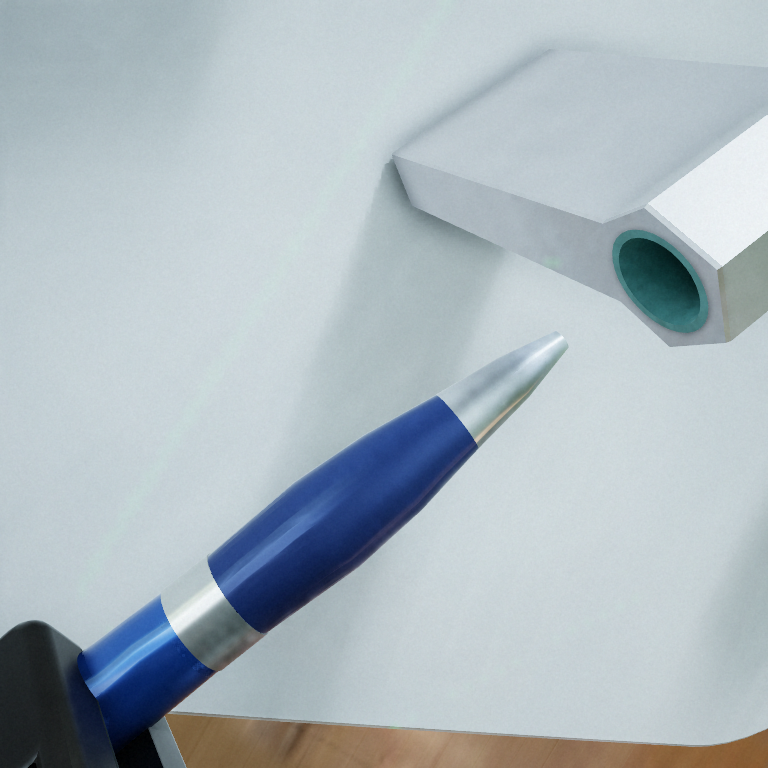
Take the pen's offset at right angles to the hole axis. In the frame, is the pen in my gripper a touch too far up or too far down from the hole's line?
up

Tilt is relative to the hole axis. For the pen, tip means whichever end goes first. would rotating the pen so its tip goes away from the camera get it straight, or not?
yes
